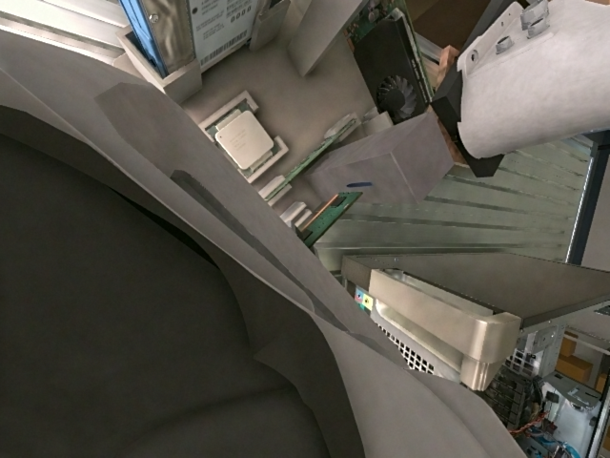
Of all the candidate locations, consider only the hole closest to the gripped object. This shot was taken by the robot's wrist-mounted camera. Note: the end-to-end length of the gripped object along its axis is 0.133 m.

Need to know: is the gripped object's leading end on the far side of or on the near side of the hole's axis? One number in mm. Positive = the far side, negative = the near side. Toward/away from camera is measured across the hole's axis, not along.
-7.7
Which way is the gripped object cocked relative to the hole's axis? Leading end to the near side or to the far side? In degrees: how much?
1.3° to the near side
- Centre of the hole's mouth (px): (357, 184)
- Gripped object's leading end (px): (350, 192)
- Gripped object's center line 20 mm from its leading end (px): (332, 210)
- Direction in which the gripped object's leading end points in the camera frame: [0.69, -0.70, 0.18]
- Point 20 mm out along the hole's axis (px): (341, 201)
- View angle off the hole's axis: 60.4°
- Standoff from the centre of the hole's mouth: 13.5 mm
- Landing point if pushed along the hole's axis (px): (361, 181)
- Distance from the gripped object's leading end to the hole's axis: 7.7 mm
